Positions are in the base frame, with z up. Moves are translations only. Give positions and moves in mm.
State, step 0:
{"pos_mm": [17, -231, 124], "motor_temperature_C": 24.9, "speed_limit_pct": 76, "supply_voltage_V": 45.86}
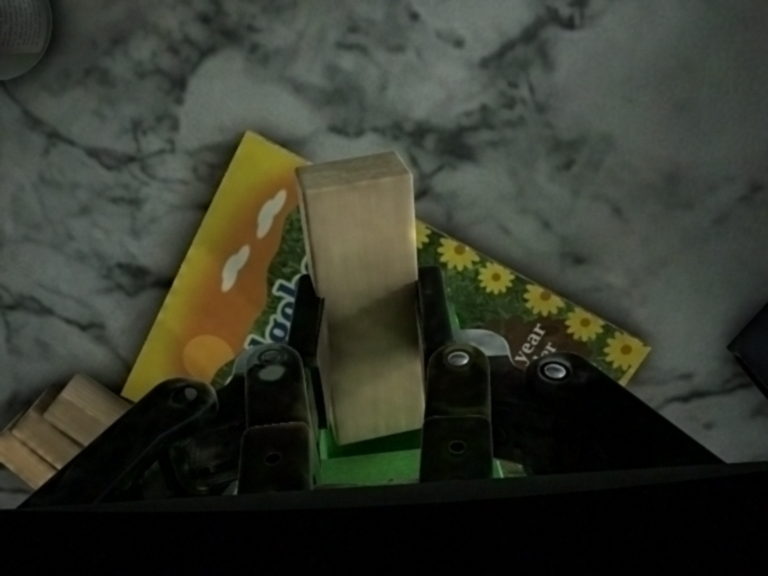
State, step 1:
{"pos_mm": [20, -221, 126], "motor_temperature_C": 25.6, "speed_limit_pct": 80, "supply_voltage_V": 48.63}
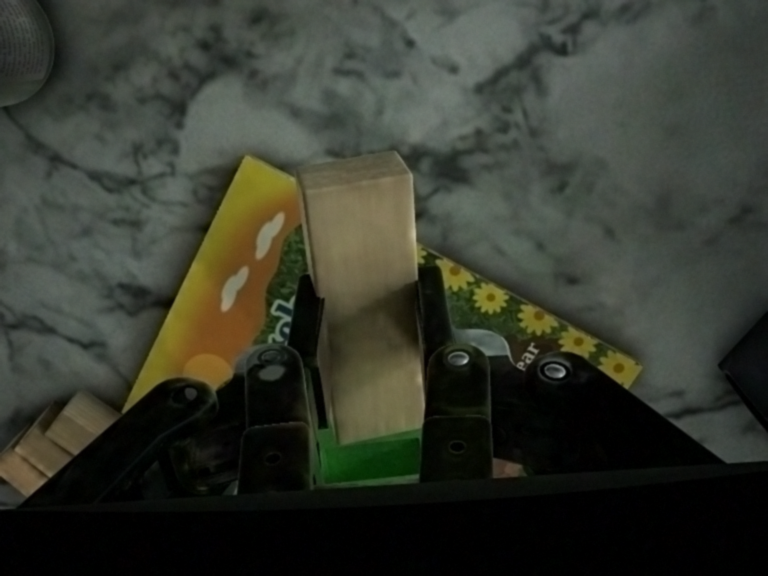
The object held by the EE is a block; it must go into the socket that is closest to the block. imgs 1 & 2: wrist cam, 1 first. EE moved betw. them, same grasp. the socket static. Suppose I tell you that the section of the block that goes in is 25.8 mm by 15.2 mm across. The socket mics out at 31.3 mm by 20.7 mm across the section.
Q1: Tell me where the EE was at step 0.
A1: [17, -231, 124]
